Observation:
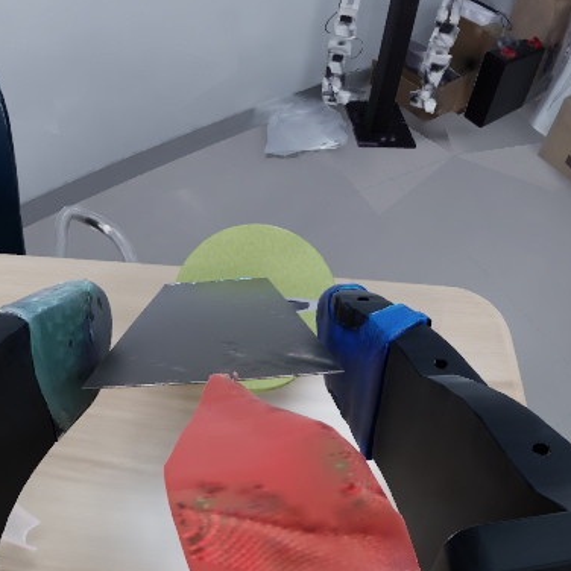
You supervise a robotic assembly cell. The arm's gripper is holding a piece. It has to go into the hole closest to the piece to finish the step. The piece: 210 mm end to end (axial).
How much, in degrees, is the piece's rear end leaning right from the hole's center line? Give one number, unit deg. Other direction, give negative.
1
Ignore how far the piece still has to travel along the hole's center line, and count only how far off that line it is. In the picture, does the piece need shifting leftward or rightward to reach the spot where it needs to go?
It needs shifting rightward.
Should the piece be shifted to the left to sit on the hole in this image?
No
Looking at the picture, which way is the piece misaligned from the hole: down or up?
Up
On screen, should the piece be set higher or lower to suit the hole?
lower
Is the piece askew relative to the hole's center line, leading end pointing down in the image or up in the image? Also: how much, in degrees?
1° up
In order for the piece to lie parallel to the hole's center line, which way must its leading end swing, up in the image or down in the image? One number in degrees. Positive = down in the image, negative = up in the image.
1
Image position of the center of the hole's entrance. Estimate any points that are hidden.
[255, 308]
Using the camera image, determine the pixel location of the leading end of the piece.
[215, 281]
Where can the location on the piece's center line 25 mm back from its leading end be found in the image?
[216, 288]
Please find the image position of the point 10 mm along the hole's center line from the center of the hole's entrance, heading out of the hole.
[257, 311]
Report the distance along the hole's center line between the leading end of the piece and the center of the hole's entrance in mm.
Hard to tell when looking along the axis: about 11 to 38 mm. A look from the side would settle it.
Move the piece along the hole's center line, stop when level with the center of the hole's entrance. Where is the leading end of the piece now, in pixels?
[215, 278]
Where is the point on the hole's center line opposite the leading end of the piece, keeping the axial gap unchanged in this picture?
[258, 313]
